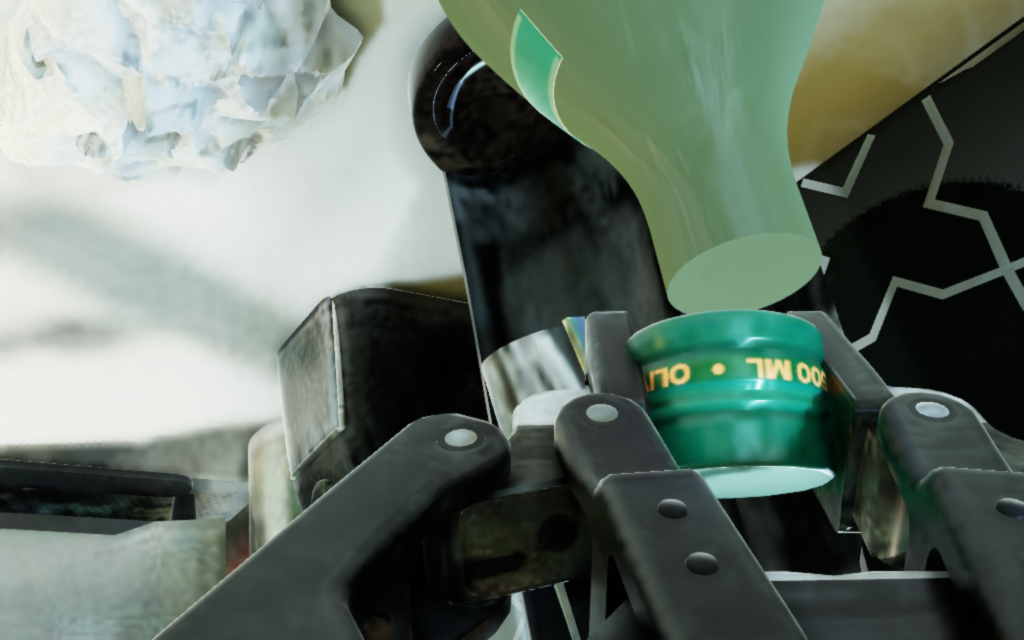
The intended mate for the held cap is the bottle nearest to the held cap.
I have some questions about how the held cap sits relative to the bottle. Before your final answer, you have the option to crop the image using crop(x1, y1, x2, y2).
crop(490, 140, 890, 540)
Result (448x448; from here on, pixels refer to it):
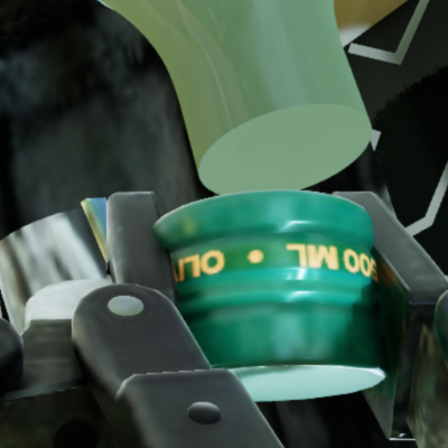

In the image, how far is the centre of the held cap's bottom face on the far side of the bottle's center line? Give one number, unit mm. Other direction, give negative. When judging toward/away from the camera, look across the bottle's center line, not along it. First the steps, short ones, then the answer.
Leading end at (257, 223), bottle at (284, 154)
Gap along the axis ≈ 8.9 mm
Pushed straight on, it lands at (242, 170)
Its miss has a component of 4.1 px to the far side
Scale that way ≈ 3.23 px/mm
Offset = 4.1 / 3.23 = 1.3 mm
Answer: 1.3

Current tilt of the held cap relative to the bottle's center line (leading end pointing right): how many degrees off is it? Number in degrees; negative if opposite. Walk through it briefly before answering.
Leading end at (257, 223)
20 mm back along its center line: (269, 362)
If it were straight, that would be at (295, 353)
The difference has a component of 28.3 px left
At about 7.52 px/mm, that's 28.3 / 7.52 = 3.8 mm
Its tail end leans asin(3.8 / 20) = 11° that way, so its leading end points right
Answer: 11

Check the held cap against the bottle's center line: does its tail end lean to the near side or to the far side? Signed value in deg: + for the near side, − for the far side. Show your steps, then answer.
If it were straight, the held cap would be seen about 65° from end-on
It's seen about 72° from end-on
Its tail end leans 72 - 65 = 7° to the far side, so its leading end points to the near side
Answer: -7

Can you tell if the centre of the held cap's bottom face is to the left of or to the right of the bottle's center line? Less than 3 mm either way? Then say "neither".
Left

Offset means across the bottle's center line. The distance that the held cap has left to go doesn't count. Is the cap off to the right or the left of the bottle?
It's off to the left.
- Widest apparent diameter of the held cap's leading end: 223 px
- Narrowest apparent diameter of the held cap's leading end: 66 px
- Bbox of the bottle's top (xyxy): [198, 103, 371, 198]
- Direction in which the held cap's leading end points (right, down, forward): [-0.01, -0.94, 0.33]
